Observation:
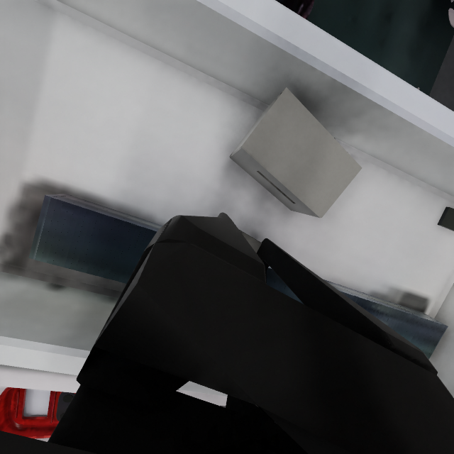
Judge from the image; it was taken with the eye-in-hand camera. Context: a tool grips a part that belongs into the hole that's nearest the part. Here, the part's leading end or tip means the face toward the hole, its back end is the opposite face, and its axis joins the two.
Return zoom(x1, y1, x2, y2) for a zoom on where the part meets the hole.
zoom(210, 130, 340, 260)
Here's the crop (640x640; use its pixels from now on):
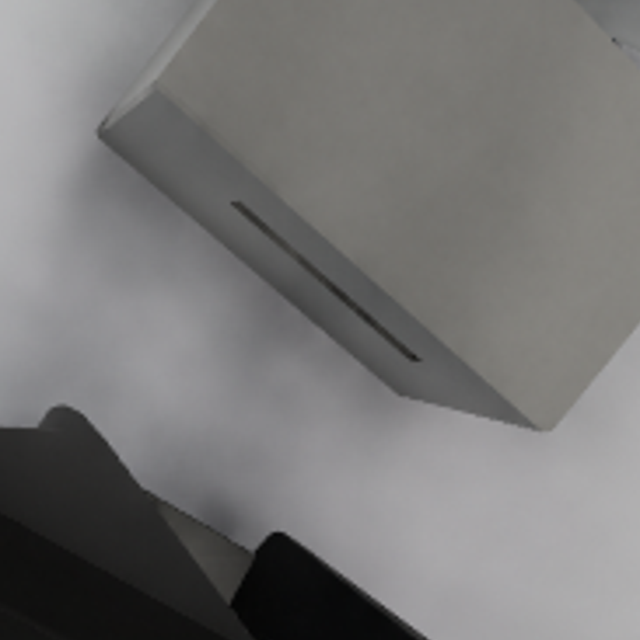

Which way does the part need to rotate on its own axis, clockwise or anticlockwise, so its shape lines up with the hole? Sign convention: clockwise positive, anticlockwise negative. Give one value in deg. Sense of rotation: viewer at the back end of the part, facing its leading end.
12

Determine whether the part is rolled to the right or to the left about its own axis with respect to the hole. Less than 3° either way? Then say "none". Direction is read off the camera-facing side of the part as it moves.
left

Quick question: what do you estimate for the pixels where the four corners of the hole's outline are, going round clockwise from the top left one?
(229, 202), (238, 200), (423, 362), (408, 359)

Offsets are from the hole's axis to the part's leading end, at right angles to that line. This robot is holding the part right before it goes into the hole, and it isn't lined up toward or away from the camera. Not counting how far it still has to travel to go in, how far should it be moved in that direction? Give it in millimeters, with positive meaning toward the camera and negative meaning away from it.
+2.5 mm

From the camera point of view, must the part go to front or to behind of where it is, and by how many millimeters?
To front, 2.5 mm

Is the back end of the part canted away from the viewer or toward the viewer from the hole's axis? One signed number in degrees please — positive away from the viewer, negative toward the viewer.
-7

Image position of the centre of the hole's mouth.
(327, 283)

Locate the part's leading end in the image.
(156, 497)

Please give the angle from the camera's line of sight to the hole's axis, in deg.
77°

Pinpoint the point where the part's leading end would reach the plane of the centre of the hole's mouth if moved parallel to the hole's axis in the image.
(322, 286)

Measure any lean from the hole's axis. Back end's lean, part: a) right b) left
a

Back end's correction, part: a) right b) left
b

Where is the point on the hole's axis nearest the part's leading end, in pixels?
(157, 499)
